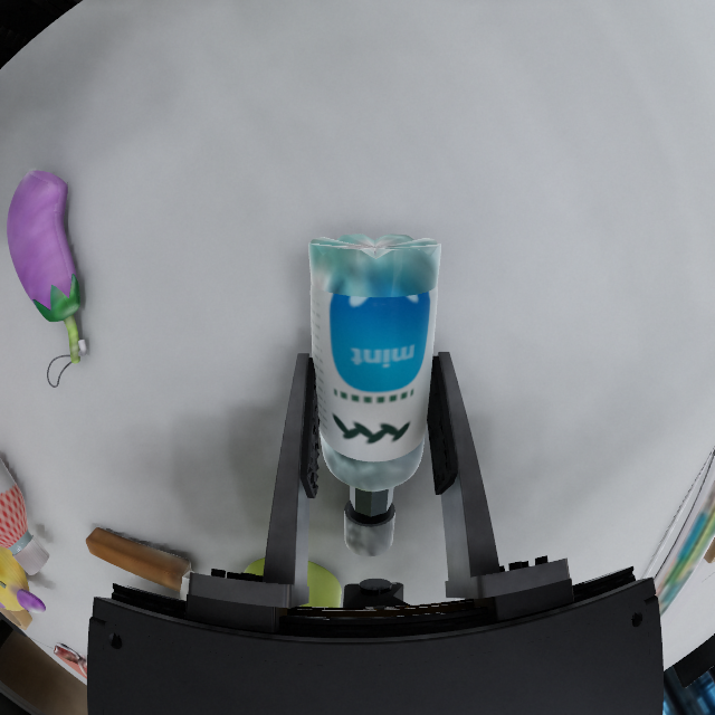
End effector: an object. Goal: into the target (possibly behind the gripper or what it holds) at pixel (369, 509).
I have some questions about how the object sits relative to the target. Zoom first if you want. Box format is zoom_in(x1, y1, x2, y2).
zoom_in(300, 370, 490, 560)
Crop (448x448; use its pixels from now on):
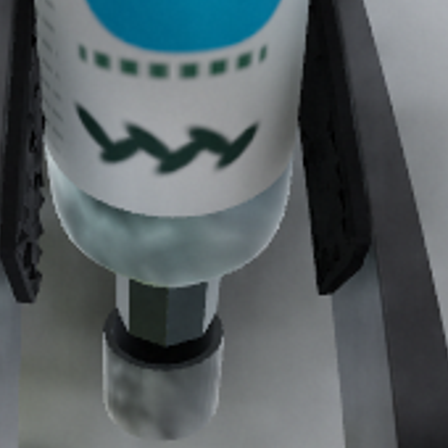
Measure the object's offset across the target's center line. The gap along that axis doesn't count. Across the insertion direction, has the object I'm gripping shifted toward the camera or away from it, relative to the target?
It has shifted toward the camera.
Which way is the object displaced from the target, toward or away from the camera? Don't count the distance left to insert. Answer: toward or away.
toward
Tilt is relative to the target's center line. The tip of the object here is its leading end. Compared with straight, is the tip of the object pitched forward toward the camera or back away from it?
The tip is pitched back away from the camera.
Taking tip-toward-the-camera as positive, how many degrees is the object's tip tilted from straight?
-9 degrees
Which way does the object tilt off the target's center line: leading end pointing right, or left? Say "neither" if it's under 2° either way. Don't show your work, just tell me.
neither
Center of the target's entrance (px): (163, 329)
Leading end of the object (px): (166, 308)
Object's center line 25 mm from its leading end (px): (169, 218)
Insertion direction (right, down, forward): [-0.01, 0.96, 0.30]
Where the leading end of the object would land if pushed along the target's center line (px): (165, 335)
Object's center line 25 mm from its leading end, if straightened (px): (170, 205)
